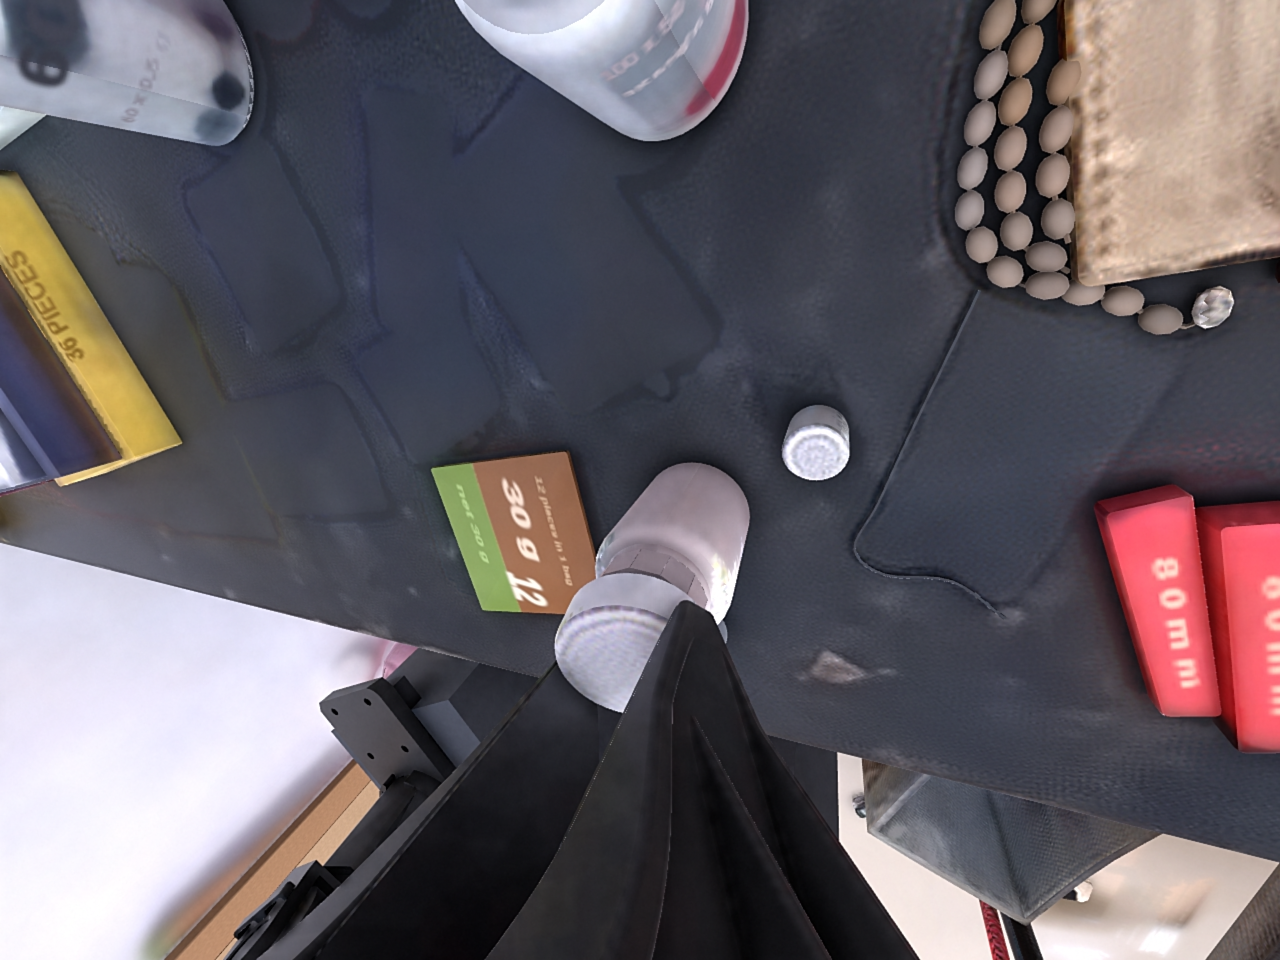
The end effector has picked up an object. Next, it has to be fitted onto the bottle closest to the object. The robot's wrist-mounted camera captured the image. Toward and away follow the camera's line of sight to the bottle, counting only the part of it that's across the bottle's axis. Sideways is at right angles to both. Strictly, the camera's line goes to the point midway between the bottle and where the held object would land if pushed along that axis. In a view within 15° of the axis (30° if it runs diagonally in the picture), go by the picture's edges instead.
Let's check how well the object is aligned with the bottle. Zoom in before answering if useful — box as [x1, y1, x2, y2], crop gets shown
[530, 550, 720, 740]
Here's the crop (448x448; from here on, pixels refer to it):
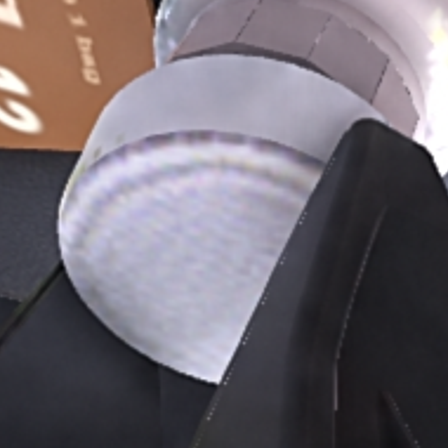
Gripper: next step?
Swing the object's tail end 9° to the left, pivoting on its leading end. Then guide it straight on.
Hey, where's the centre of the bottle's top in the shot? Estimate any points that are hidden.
(263, 164)
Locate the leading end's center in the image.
(255, 179)
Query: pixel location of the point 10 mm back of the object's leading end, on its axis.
(238, 249)
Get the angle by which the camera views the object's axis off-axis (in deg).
45°
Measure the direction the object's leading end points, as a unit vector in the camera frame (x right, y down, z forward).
[0.18, -0.46, 0.87]
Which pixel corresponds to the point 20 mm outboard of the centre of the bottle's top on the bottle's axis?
(198, 291)
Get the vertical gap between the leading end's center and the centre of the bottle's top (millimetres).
3 mm
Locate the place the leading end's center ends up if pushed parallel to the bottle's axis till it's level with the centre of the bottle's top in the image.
(264, 162)
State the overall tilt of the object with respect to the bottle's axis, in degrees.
9°
